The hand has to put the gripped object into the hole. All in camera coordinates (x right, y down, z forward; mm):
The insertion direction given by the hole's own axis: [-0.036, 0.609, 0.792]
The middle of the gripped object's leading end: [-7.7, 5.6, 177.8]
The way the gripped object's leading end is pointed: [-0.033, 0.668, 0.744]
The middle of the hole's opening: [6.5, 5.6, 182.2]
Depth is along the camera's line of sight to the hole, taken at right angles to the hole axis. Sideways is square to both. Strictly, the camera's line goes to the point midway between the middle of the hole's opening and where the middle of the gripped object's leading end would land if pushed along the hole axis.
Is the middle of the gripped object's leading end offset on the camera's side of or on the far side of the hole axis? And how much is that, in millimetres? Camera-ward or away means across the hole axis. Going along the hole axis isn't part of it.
3.3 mm to the camera's side
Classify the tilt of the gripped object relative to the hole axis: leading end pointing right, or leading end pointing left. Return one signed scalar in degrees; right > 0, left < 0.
+0.4
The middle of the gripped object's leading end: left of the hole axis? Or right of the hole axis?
left
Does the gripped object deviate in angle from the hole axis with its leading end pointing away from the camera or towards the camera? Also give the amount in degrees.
4.4° towards
